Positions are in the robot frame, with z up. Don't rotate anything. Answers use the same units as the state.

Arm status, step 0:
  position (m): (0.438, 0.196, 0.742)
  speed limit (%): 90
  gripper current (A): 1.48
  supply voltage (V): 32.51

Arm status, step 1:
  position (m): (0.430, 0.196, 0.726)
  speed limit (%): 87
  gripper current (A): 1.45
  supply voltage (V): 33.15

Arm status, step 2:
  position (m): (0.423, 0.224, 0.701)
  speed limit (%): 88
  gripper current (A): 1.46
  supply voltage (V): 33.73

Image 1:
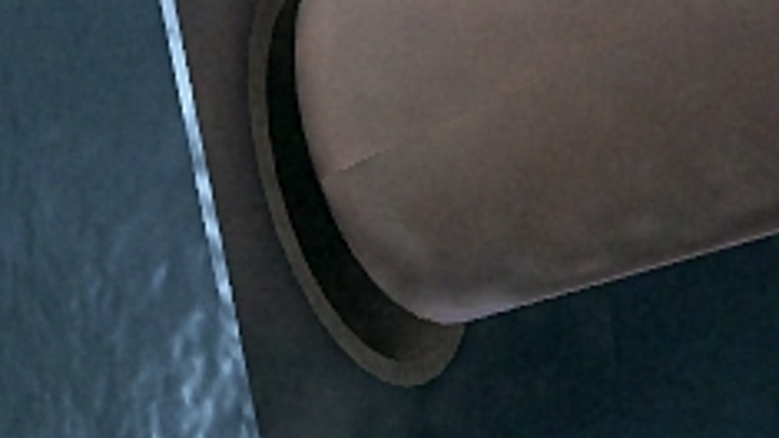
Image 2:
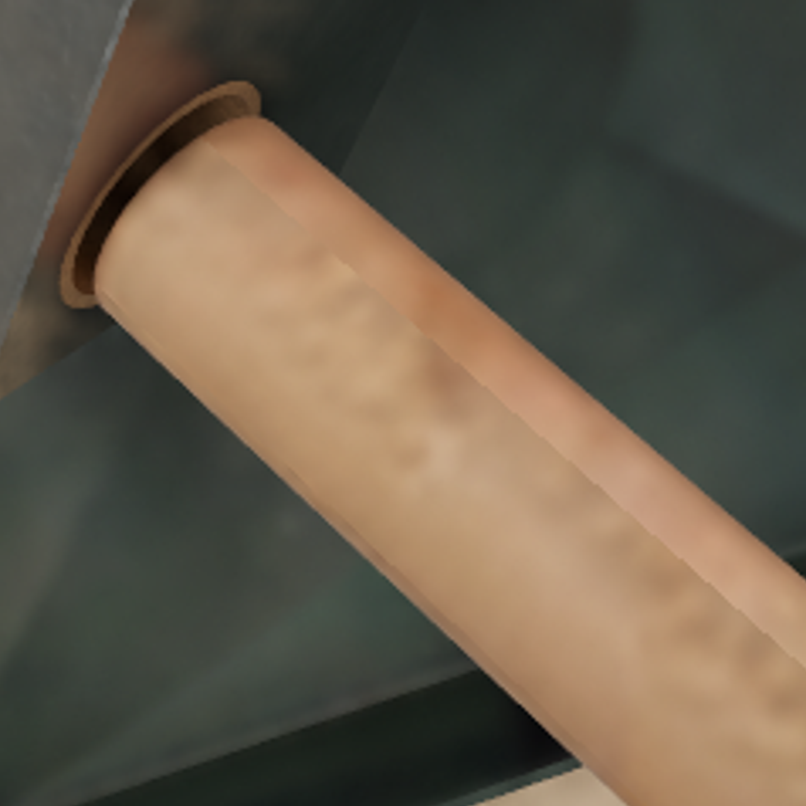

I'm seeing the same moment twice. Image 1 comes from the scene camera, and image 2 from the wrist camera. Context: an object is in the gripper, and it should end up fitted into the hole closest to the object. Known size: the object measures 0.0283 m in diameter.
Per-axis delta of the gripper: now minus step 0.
(-0.015, 0.028, -0.041)
